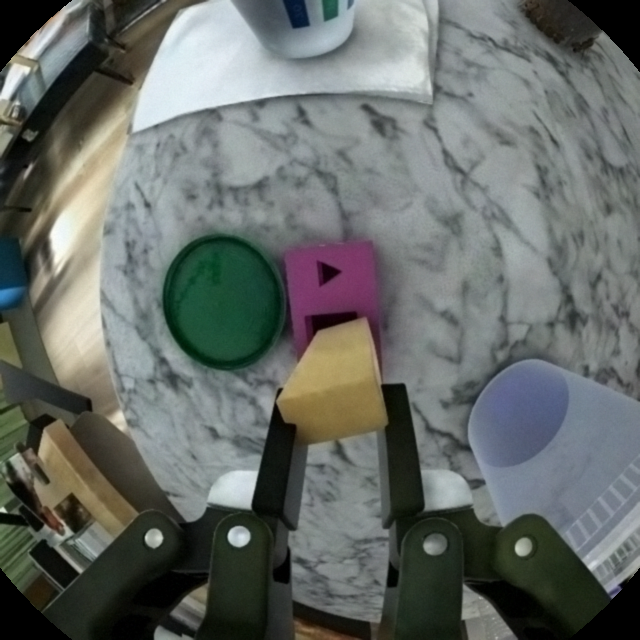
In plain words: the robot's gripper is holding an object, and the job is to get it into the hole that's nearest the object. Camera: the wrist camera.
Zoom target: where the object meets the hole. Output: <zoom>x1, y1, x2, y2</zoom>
<zoom>240, 290, 430, 480</zoom>
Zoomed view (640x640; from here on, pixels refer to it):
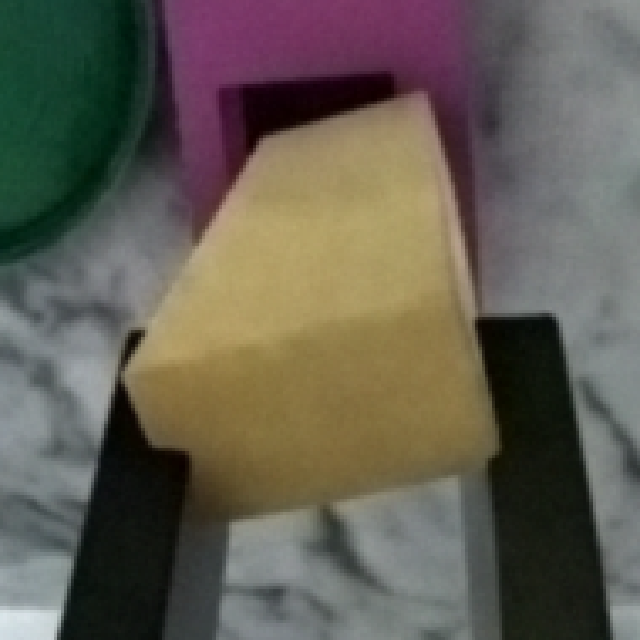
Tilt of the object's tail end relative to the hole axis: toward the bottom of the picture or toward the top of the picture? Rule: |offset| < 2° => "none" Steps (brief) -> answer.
Leading end at [356, 160]
50 mm back along its center line: [334, 294]
If it were straight, that would be at [342, 290]
The difference has a component of 4.2 px toward the bottom of the picture
At about 9.62 px/mm, that's 4.2 / 9.62 = 0.4 mm
Its tail end leans asin(0.4 / 50) = 0° that way
Answer: none
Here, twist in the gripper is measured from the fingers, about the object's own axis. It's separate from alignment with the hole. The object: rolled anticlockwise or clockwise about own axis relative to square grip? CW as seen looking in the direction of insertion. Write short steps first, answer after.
Across its leading end, its midline runs from [275, 183] to [439, 136]
Square in the fingers, that would run from [271, 161] to [442, 158]
So it's rolled about 15° anticlockwise
Answer: Anticlockwise
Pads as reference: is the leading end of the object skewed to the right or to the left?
Right
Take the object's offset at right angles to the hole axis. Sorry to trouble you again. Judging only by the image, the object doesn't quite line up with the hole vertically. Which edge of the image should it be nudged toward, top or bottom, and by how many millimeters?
Top, 3.6 mm
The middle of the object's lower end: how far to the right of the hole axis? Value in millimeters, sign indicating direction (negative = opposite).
7.1
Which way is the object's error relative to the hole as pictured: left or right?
Right
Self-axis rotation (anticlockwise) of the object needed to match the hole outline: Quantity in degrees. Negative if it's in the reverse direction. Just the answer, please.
-12
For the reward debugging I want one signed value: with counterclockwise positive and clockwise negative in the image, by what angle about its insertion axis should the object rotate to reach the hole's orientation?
-12°
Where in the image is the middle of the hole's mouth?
[309, 131]
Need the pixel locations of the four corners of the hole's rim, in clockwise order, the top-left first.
[216, 87], [393, 71], [401, 176], [228, 188]
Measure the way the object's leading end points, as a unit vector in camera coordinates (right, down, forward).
[0.13, -0.20, 0.97]
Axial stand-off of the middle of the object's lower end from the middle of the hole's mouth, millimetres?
Can't tell exactly from nearly end-on: about 0 to 10 mm. A look from the side would help.
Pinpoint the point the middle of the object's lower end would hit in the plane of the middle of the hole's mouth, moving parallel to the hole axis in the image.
[357, 156]
